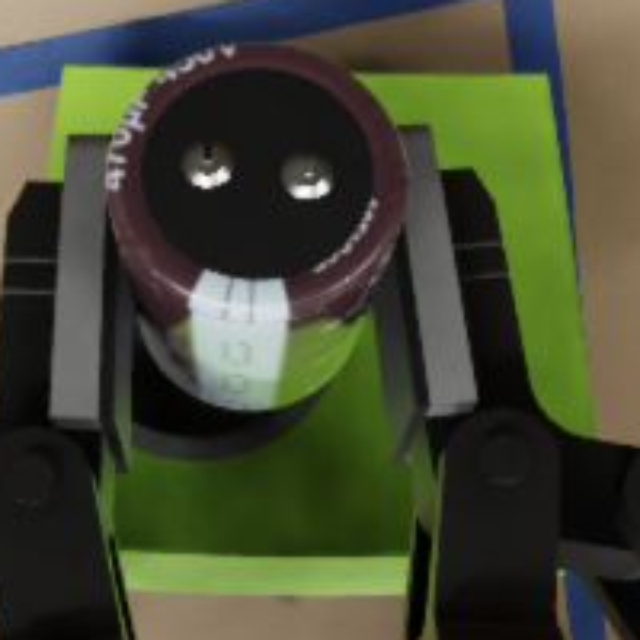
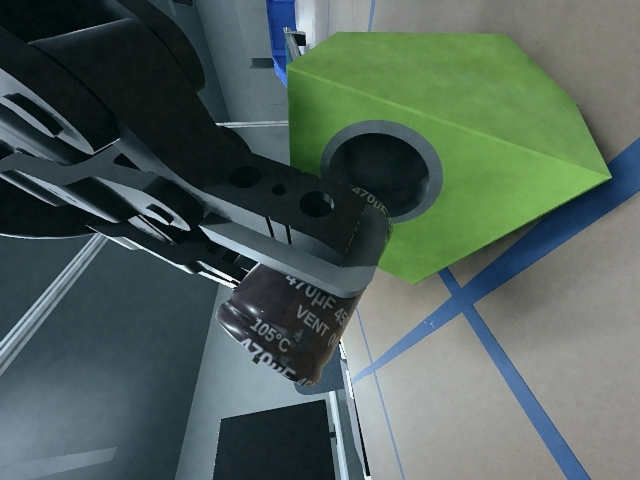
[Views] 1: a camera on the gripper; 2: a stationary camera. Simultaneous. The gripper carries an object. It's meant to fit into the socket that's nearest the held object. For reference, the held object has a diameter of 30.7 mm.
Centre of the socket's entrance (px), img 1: [196, 324]
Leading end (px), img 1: [249, 306]
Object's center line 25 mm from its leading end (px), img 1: [253, 250]
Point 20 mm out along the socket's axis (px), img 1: [191, 270]
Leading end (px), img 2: [352, 217]
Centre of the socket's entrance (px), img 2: [373, 183]
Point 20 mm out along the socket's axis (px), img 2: [355, 223]
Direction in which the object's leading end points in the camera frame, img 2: [0.53, -0.72, 0.45]
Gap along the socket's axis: 11.9 mm
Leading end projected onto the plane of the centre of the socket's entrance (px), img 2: [362, 196]
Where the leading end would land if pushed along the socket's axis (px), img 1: [249, 336]
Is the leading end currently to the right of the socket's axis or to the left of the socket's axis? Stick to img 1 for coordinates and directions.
Right
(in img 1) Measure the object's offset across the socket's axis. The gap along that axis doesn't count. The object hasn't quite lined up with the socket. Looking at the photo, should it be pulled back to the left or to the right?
It should be pulled back to the left.
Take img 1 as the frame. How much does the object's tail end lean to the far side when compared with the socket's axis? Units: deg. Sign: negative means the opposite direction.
-7
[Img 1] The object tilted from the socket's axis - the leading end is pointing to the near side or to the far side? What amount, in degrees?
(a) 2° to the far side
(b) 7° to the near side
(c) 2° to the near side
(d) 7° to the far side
d
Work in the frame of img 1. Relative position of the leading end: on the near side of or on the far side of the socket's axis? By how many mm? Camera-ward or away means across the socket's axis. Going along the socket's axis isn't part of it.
Near side, 2.2 mm
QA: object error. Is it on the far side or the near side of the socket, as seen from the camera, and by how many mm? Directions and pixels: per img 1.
Near side, 2.2 mm
